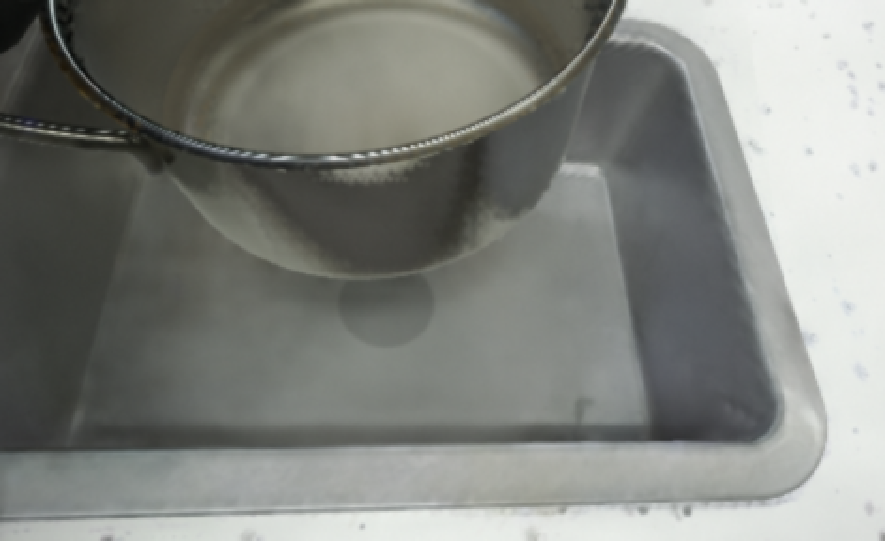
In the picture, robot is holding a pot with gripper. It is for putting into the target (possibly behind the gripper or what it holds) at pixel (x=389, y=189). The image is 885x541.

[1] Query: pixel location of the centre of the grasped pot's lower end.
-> (380, 121)
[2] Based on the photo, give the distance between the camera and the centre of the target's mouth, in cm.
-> 19.2 cm
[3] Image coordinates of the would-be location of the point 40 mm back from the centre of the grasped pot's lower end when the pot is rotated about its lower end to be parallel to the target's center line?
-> (382, 13)
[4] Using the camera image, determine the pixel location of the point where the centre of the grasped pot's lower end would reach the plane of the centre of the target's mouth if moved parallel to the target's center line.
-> (380, 139)
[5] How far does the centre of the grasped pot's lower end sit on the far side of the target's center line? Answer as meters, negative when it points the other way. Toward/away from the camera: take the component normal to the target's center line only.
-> 0.020
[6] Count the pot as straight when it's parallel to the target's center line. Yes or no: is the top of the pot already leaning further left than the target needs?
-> yes
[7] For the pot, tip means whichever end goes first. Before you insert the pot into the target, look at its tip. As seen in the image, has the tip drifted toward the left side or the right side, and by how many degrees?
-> The right side, 8.2 degrees
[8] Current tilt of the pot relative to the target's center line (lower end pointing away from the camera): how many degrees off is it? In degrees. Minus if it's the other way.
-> 1.4
